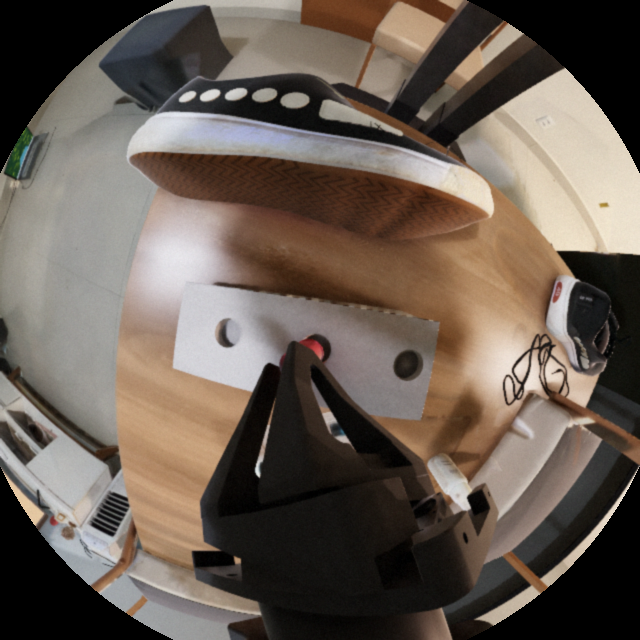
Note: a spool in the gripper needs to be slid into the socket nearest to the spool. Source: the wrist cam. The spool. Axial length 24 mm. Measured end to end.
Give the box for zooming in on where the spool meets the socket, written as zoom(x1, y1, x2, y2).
zoom(250, 310, 350, 410)
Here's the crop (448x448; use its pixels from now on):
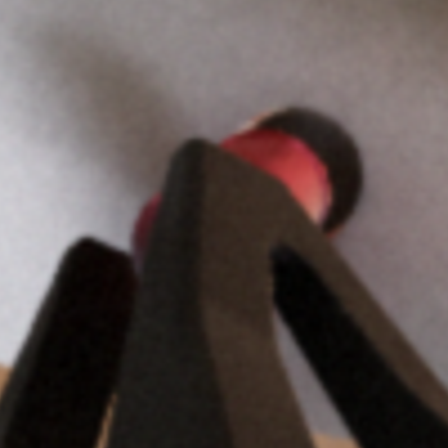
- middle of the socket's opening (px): [290, 178]
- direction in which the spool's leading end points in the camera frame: [0.27, -0.20, 0.94]
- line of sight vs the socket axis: 7°
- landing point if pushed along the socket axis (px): [271, 188]
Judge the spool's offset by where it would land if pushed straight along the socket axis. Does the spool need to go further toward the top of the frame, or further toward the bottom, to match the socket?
Further toward the top
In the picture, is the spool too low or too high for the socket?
It's too low in the picture.
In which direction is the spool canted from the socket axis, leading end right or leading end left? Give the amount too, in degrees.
Hard to tell from this view: somewhere between 12° left and 53° right. I'd look again from closer, or from another side.
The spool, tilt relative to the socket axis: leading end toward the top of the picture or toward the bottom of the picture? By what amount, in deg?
Hard to tell from this view: somewhere between 35° up and 30° down. I'd look again from closer, or from another side.
